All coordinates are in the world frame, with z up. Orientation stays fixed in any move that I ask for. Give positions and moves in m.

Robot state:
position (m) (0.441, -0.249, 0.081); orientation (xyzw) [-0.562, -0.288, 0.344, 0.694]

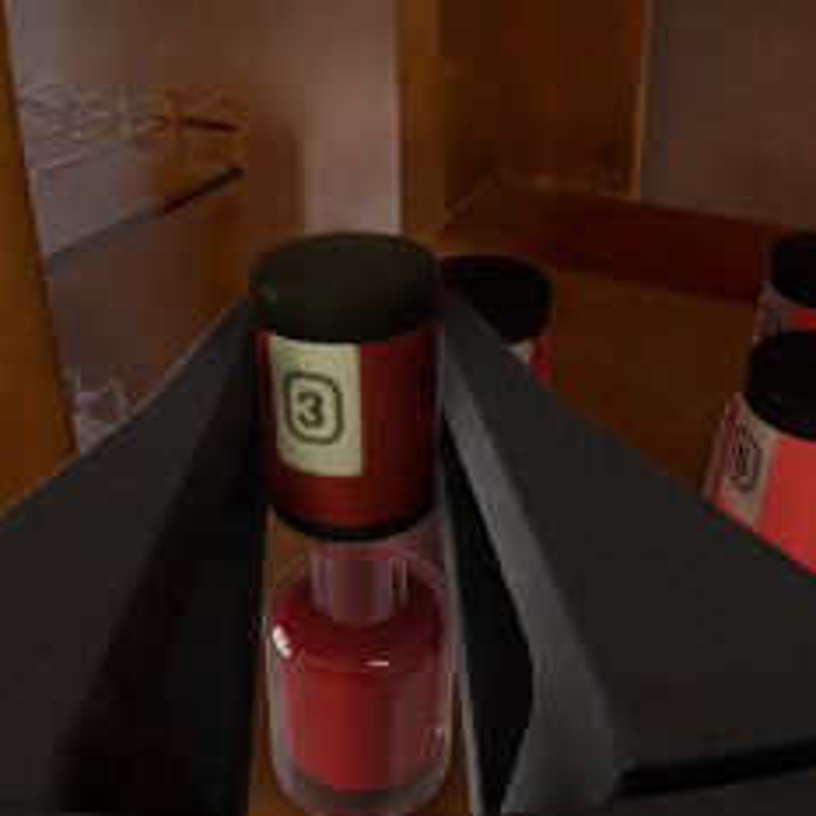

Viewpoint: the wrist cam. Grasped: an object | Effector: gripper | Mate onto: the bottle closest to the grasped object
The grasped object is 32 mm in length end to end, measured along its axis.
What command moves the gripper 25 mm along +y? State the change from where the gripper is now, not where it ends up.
(0.000, 0.025, 0.000)
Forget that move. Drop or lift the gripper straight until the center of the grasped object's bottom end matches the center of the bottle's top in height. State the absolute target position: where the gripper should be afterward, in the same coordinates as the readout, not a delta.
(0.441, -0.249, 0.072)
